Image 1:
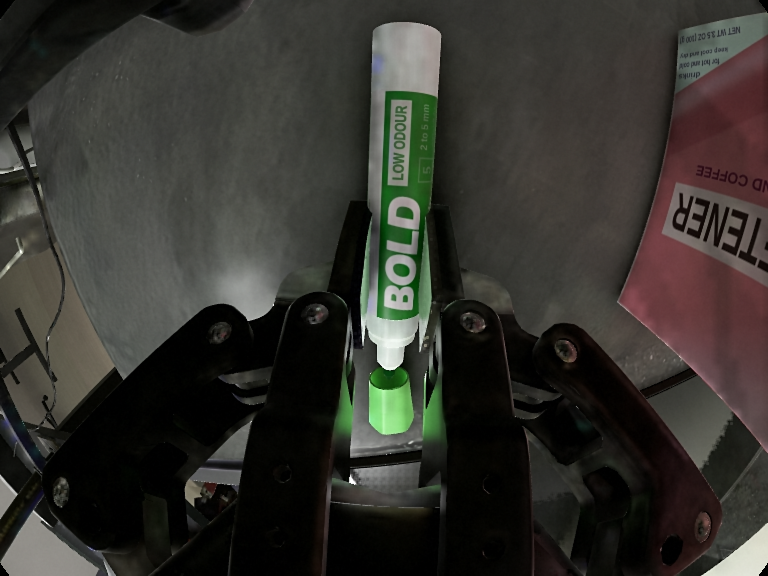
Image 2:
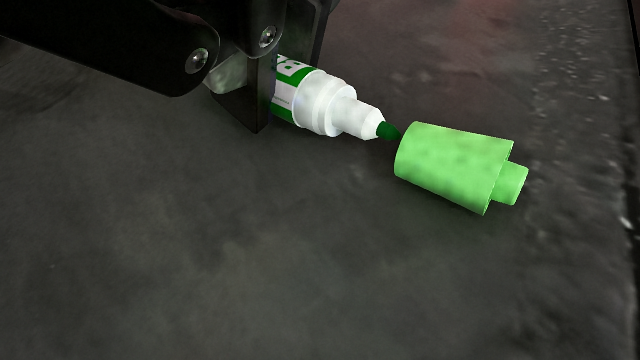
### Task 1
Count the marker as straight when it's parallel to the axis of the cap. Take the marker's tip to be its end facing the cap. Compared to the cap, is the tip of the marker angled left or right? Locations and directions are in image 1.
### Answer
Left.
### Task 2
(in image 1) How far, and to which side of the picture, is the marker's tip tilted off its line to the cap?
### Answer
6° to the left
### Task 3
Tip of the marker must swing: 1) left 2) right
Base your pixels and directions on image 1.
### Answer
2
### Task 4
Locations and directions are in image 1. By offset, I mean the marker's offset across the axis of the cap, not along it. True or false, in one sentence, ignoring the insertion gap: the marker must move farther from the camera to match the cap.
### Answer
True, it must move farther from the camera.
